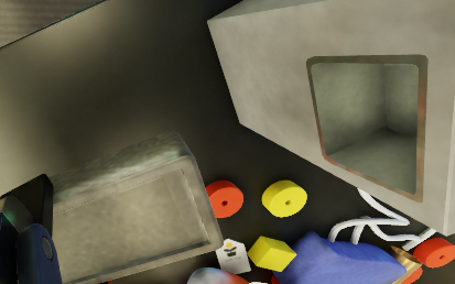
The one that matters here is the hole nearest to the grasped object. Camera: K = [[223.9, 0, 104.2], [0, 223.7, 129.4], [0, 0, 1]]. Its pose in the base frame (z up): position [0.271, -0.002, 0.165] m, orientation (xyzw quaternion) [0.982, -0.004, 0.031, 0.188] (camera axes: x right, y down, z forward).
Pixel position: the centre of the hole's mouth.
(358, 123)

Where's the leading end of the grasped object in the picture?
(200, 183)

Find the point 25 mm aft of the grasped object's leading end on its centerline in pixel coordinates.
(143, 201)

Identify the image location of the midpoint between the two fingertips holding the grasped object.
(57, 231)

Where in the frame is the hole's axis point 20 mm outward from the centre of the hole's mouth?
(307, 147)

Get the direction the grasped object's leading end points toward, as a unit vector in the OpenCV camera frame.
[0.91, -0.36, -0.22]

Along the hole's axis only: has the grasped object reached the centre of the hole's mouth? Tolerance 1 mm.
No

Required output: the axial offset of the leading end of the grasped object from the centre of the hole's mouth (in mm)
63.4

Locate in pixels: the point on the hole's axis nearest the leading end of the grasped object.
(205, 194)

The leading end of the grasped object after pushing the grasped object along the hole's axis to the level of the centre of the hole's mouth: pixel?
(353, 112)

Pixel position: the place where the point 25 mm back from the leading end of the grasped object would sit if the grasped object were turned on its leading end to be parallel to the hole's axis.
(146, 208)

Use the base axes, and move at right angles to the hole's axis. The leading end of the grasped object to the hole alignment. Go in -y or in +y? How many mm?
4.2 mm -y

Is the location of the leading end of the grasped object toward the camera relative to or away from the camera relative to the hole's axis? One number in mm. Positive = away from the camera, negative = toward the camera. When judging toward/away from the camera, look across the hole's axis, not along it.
-2.2

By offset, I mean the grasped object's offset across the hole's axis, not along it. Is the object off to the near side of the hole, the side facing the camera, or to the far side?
near

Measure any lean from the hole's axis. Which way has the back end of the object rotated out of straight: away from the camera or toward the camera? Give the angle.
Away from the camera, 3°

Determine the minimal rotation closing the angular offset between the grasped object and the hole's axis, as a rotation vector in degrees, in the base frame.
[-3, 6, 4]

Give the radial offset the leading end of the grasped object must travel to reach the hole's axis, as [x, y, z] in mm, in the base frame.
[2.3, -4.2, 1.5]

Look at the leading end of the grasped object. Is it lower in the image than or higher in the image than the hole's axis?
Higher

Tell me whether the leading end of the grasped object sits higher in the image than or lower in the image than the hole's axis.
Higher

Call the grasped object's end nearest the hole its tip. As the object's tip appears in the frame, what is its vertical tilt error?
Tip tilted down

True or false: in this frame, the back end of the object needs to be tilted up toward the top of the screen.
False
